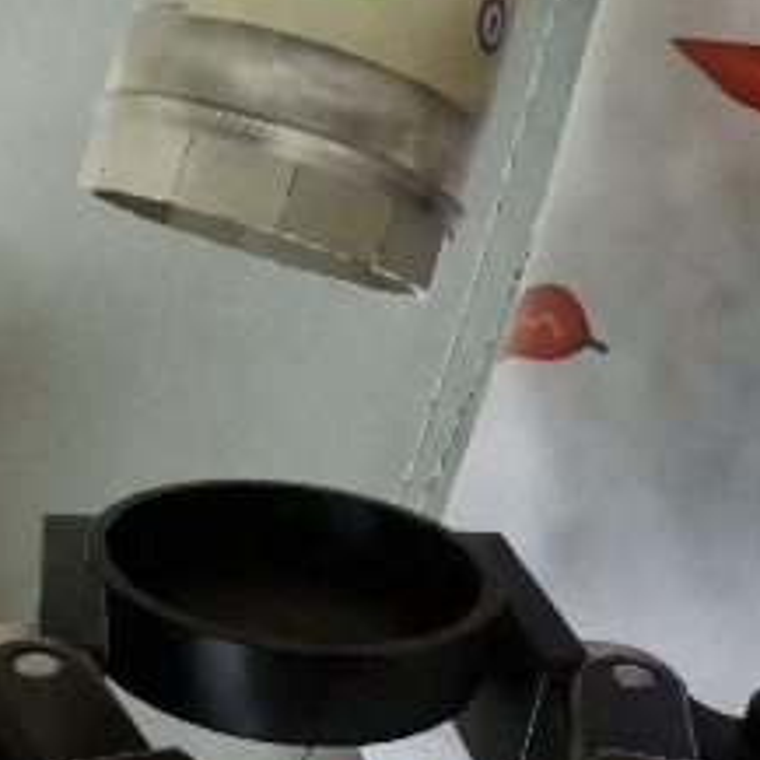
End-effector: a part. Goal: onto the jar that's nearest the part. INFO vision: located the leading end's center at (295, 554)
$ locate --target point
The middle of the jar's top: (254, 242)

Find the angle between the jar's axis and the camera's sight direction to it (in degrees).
85 degrees
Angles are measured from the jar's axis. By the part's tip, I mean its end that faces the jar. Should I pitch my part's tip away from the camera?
Yes.
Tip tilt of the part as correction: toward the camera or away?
As correction, the tip should be tilted 15° away from the camera.
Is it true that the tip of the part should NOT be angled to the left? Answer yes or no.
yes
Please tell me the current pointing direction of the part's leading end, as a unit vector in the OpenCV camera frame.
[0.06, -0.93, -0.35]
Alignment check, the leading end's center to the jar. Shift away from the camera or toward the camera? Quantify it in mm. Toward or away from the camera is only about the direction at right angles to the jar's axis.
Hard to tell from this view: somewhere between 4.0 mm toward and 14.0 mm away. A closer look or another angle would help.
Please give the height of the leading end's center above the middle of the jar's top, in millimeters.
33.6 mm
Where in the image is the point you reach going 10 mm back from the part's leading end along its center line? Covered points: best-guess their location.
(284, 629)
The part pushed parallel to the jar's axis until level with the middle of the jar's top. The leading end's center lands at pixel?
(382, 283)
